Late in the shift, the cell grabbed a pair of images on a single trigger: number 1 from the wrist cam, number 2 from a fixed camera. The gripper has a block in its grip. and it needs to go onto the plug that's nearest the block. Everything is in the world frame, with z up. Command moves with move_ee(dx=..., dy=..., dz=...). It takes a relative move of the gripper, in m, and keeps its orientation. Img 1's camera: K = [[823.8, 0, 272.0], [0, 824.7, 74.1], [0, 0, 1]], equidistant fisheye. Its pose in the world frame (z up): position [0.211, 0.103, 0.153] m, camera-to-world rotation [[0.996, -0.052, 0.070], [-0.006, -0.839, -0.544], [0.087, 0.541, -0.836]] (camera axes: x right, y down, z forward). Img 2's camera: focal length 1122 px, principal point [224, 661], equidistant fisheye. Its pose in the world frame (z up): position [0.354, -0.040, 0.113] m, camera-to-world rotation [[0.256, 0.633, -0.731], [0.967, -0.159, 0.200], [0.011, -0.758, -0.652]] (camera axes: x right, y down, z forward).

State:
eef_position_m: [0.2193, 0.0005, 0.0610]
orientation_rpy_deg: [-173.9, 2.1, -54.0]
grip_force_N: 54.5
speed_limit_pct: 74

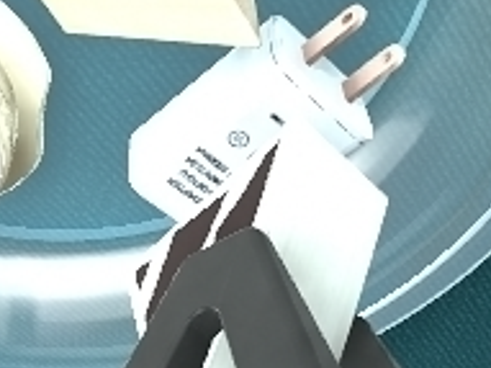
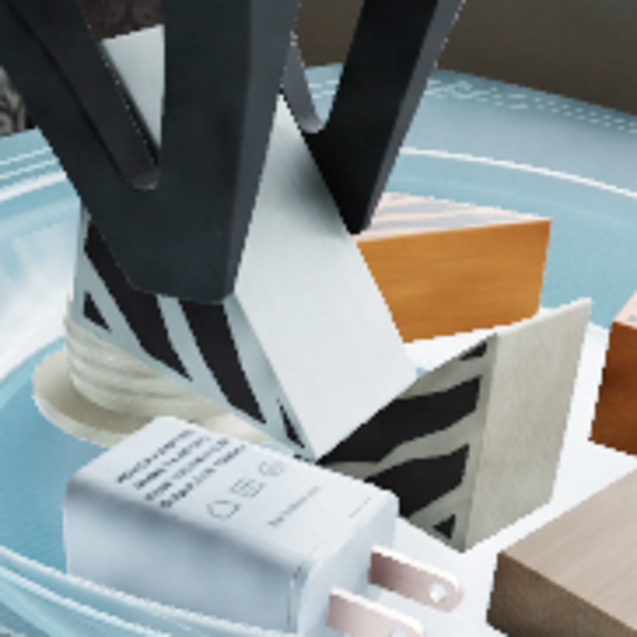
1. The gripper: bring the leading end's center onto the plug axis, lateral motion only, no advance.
move_ee(dx=0.0000, dy=-0.0018, dz=0.0000)
